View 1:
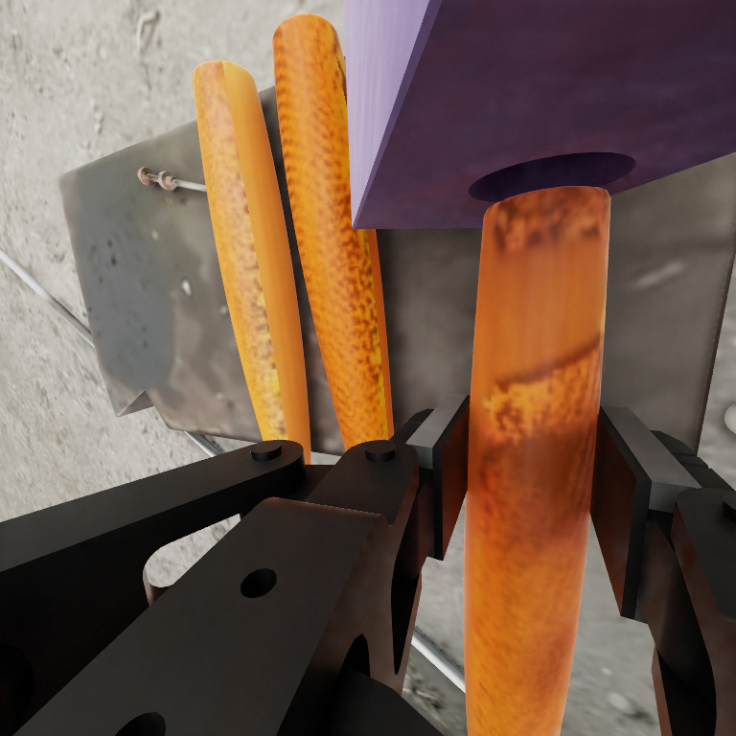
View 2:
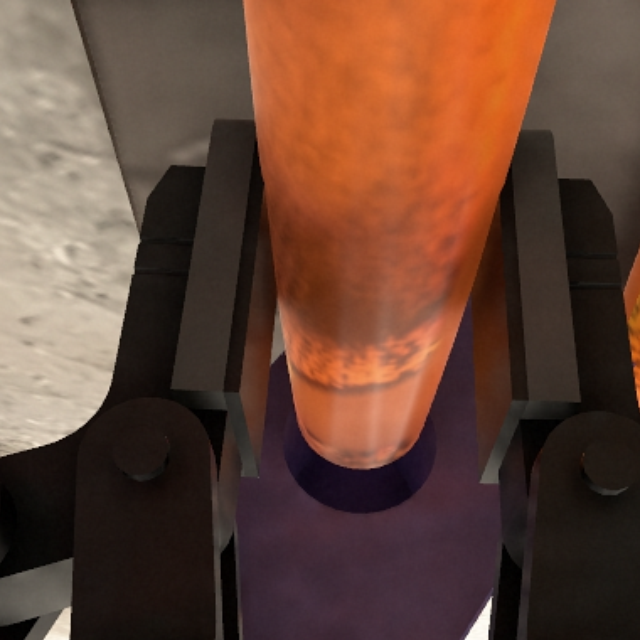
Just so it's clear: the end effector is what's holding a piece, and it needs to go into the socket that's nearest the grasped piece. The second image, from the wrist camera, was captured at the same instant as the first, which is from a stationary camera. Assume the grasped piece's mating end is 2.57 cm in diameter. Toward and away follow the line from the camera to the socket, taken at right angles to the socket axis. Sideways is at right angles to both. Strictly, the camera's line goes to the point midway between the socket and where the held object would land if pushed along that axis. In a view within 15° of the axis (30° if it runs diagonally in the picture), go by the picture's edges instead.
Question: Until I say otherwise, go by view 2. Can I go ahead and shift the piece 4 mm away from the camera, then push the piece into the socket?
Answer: Not yet. That move goes the wrong way. Shift the piece 4 mm toward the camera. Then slide it straight in.
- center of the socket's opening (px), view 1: (543, 182)
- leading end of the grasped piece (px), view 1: (542, 201)
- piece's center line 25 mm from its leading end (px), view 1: (534, 324)
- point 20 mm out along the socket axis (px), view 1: (534, 290)
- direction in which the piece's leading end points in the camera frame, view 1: [-0.04, -0.98, -0.21]
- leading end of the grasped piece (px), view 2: (360, 413)
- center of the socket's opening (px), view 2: (360, 440)
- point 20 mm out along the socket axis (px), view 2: (367, 387)
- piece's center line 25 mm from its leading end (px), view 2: (366, 340)
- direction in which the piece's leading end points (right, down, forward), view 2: [-0.04, 0.45, 0.89]
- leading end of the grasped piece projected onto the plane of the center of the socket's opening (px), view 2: (359, 419)
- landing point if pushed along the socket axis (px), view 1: (543, 188)
